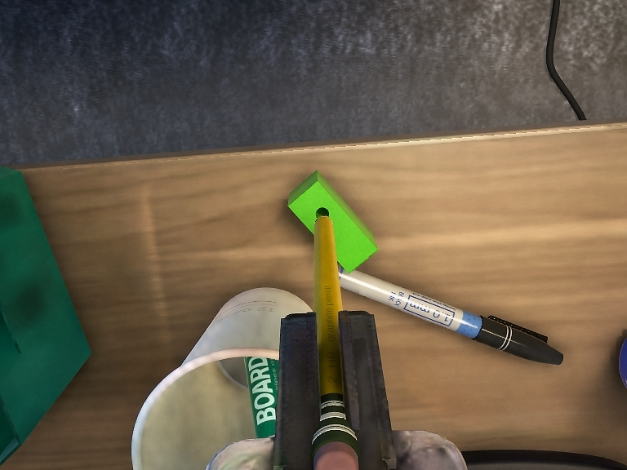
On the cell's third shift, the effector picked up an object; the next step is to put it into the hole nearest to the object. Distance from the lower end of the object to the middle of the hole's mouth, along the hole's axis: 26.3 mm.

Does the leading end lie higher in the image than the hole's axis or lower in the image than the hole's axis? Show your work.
Leading end at (323, 215), hole at (322, 214)
Gap along the axis ≈ 26.3 mm
Pushed straight in, it lands at (322, 202)
Its miss has a component of 11.3 px up in the image
Scale that way ≈ 2.1 px/mm
Offset = 11.3 / 2.1 = 5.4 mm
Answer: higher

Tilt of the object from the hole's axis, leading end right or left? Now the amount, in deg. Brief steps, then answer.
Leading end at (323, 215)
50 mm back along its center line: (324, 247)
If it were straight, that would be at (325, 249)
The difference has a component of 1.2 px left
At about 2.89 px/mm, that's 1.2 / 2.89 = 0.4 mm
Its back end leans asin(0.4 / 50) = 0° that way
Answer: 0°

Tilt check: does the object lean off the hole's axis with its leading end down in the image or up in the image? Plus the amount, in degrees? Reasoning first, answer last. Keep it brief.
Leading end at (323, 215)
50 mm back along its center line: (324, 247)
If it were straight, that would be at (325, 249)
The difference has a component of 2.2 px up in the image
At about 2.77 px/mm, that's 2.2 / 2.77 = 0.8 mm
Its back end leans asin(0.8 / 50) = 1° that way, so its leading end points down in the image
Answer: down, 1°
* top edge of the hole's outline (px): (322, 207)
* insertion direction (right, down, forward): [0.00, -0.26, 0.97]
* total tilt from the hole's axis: 1°
